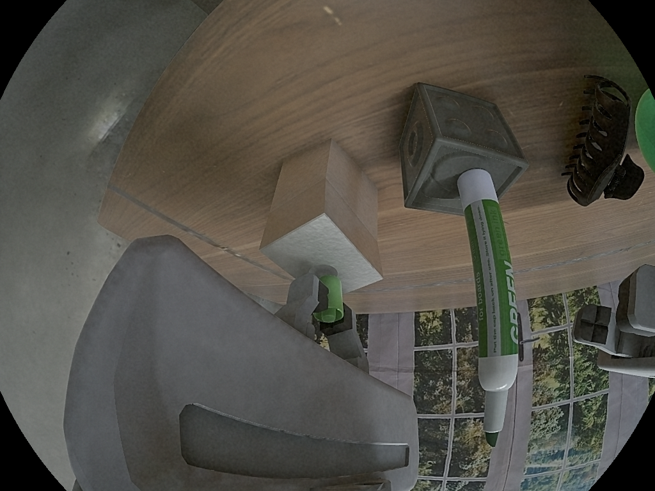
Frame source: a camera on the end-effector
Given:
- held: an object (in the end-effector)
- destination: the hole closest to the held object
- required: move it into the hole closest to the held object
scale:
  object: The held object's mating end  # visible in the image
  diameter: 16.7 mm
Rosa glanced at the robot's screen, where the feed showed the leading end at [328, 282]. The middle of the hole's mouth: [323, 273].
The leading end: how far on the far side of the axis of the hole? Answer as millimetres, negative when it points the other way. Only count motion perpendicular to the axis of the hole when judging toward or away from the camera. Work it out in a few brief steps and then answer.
Leading end at [328, 282], hole at [323, 273]
Gap along the axis ≈ 3.8 mm
Pushed straight in, it lands at [328, 278]
Its miss has a component of 4.2 px away from the camera
Scale that way ≈ 0.94 px/mm
Offset = 4.2 / 0.94 = 4.5 mm
=> 4.5
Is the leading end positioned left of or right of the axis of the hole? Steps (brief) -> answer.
Leading end at [328, 282], hole at [323, 273]
Gap along the axis ≈ 3.8 mm
Pushed straight in, it lands at [328, 278]
Its miss has a component of 5.8 px right
Scale that way ≈ 1.57 px/mm
Offset = 5.8 / 1.57 = 3.7 mm
=> Right
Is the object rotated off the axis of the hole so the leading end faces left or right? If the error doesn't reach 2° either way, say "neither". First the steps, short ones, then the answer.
Leading end at [328, 282]
20 mm back along its center line: [328, 309]
If it were straight, that would be at [328, 310]
The difference has a component of 0.1 px right
At about 1.71 px/mm, that's 0.1 / 1.71 = 0.1 mm
Its back end leans asin(0.1 / 20) = 0° that way
=> neither
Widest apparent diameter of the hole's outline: 29 px
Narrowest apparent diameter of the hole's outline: 18 px
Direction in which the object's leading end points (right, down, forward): [0.01, -0.67, 0.74]
